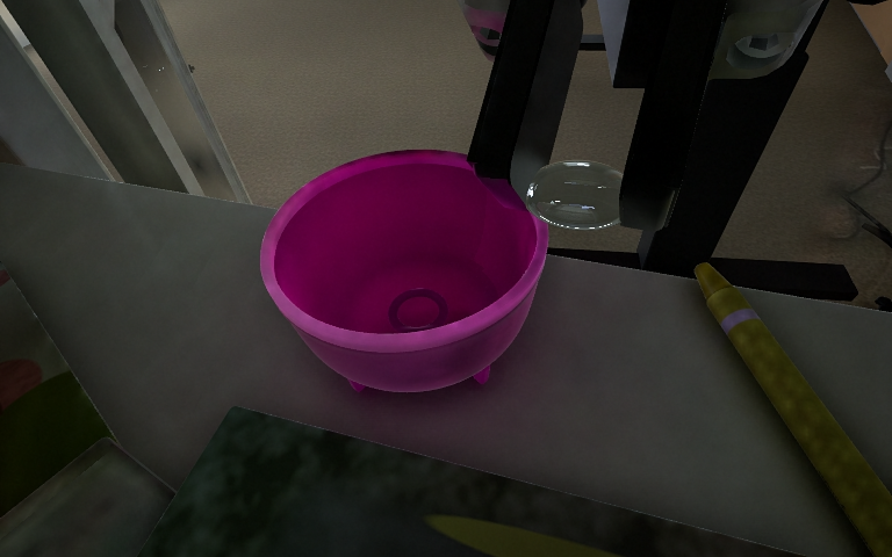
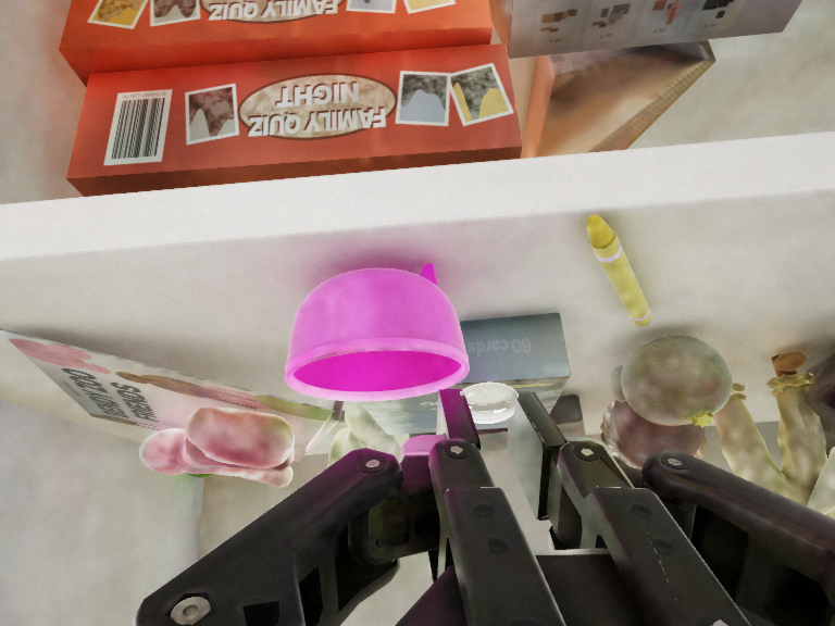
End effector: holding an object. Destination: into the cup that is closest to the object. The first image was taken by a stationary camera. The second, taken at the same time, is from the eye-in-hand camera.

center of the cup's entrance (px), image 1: (403, 226)
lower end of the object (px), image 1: (576, 211)
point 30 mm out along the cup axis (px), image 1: (378, 85)
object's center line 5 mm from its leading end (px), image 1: (580, 184)
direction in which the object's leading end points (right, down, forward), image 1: [0.02, 0.83, 0.56]
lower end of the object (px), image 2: (486, 393)
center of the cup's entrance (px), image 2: (378, 378)
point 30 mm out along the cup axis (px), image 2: (381, 474)
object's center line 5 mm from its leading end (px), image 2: (487, 408)
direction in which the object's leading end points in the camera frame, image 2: [-0.02, -0.81, 0.59]
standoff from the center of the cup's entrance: 8.3 mm
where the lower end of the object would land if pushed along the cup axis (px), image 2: (483, 367)
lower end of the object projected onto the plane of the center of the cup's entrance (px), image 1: (571, 245)
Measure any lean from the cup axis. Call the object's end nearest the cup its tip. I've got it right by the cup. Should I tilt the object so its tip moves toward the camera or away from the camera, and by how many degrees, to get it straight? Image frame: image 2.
Tip toward the camera, 13.3°
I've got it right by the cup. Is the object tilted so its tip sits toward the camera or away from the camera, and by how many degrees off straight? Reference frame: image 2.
Tip away from the camera, 13.3°
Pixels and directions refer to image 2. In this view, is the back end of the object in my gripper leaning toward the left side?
Yes
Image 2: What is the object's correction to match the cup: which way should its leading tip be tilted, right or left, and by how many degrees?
Left, 1.9 degrees
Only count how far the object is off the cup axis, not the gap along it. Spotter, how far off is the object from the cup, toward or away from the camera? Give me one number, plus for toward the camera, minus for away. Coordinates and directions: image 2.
+3.2 mm
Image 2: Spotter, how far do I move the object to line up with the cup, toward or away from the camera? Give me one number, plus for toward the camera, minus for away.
-3.2 mm
